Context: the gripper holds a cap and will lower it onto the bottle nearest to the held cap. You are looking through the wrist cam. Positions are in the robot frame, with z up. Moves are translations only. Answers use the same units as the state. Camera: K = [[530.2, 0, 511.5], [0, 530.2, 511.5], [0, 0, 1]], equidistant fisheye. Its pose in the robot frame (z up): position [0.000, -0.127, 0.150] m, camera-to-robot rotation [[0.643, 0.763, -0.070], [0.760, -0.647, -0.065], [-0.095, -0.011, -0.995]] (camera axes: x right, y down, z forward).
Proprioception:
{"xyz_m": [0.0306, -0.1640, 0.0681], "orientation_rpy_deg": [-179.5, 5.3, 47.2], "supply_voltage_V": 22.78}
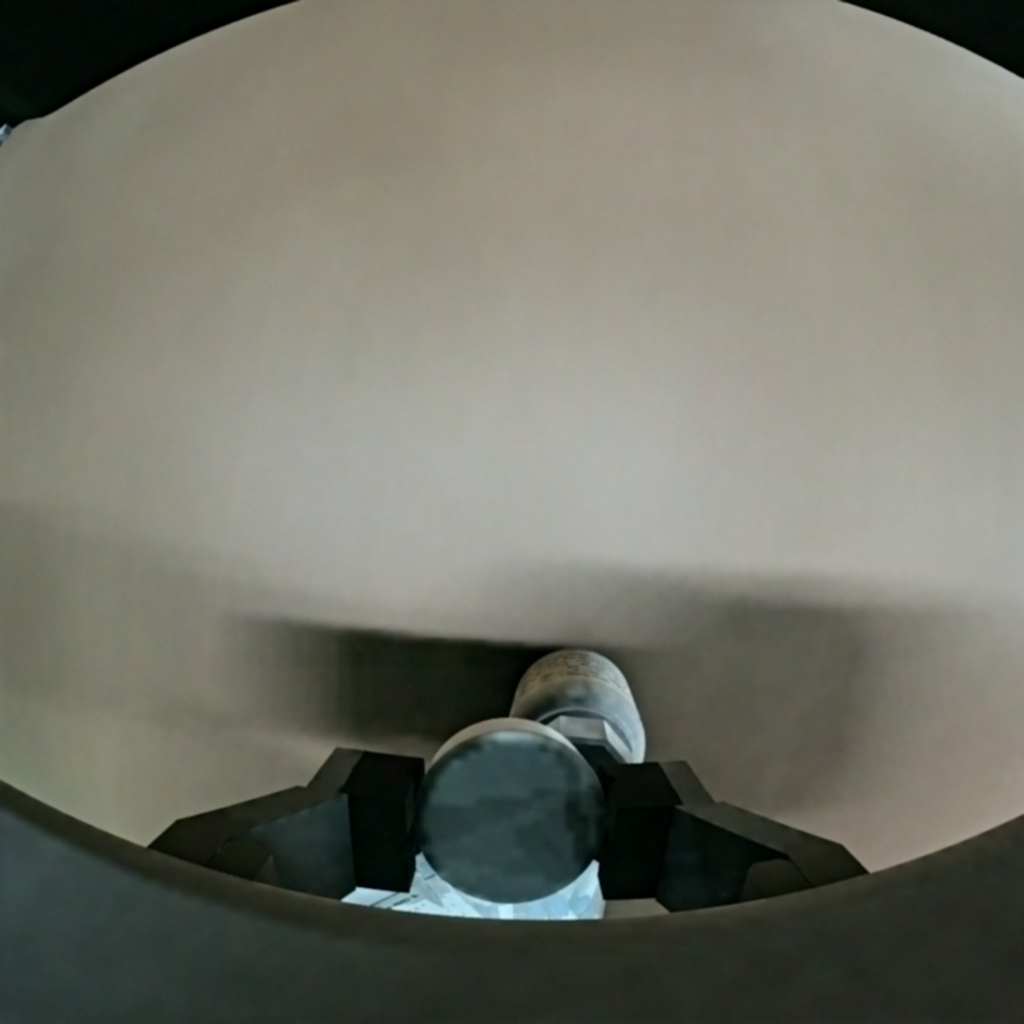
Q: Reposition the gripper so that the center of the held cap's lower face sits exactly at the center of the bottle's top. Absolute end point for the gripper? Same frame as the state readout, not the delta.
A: [0.0420, -0.1577, 0.0550]
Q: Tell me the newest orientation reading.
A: [-179.5, 5.3, 47.2]
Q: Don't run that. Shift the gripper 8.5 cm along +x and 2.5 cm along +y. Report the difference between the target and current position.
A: [0.0850, 0.0250, 0.0000]
